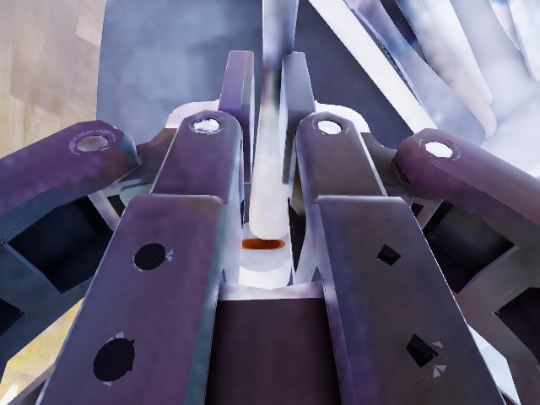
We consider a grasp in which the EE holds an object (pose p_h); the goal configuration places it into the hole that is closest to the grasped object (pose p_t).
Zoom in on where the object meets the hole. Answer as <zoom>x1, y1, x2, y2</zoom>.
<zoom>160, 120, 330, 290</zoom>
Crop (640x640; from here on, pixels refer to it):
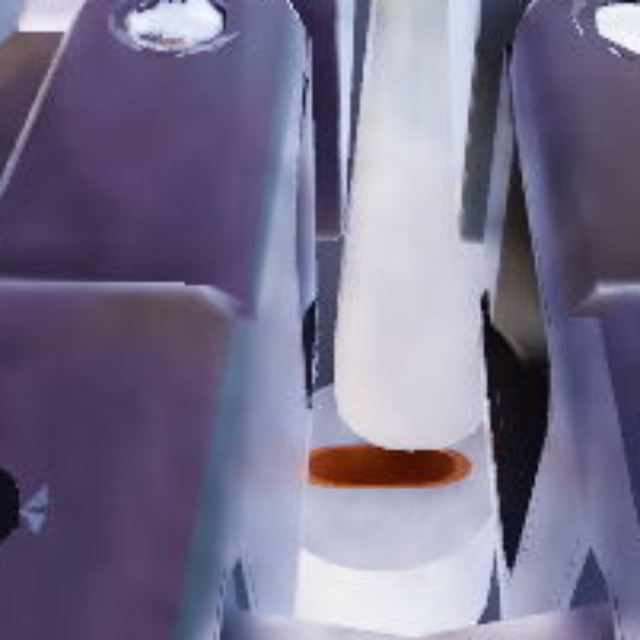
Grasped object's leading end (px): (412, 445)
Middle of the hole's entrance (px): (382, 465)
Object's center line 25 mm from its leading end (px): (418, 321)
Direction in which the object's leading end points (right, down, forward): [-0.03, 0.70, 0.71]
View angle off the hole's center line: 36.4°
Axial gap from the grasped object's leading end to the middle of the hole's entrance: 11.6 mm
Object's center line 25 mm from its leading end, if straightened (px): (417, 320)
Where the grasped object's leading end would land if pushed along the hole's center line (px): (410, 493)

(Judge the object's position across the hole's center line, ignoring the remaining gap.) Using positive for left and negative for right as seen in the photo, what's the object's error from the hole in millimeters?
-4.4 mm

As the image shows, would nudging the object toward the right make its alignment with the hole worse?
Yes

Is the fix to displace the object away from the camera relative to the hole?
Yes
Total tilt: 0.3°
